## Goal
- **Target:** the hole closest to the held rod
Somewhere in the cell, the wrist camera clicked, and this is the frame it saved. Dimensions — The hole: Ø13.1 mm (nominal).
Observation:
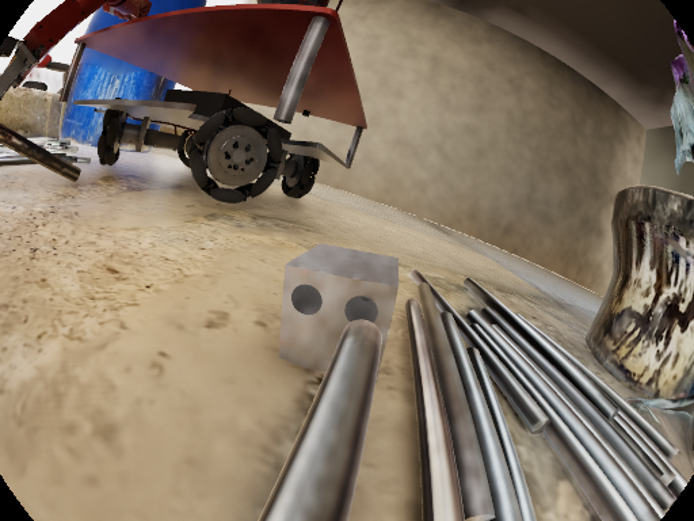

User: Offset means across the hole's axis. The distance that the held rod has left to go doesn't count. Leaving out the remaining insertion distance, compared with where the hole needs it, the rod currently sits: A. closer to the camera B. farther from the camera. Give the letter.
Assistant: A
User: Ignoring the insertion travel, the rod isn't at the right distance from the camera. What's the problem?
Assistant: It's too close to the camera.
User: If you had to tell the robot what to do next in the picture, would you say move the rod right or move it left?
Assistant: I'd say move it left.
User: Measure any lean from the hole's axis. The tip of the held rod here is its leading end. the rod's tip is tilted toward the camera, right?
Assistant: yes
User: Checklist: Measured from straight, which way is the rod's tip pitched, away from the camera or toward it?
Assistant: The tip is pitched 2° toward the camera.
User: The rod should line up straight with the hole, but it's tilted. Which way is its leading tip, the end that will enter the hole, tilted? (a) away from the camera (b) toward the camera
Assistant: b
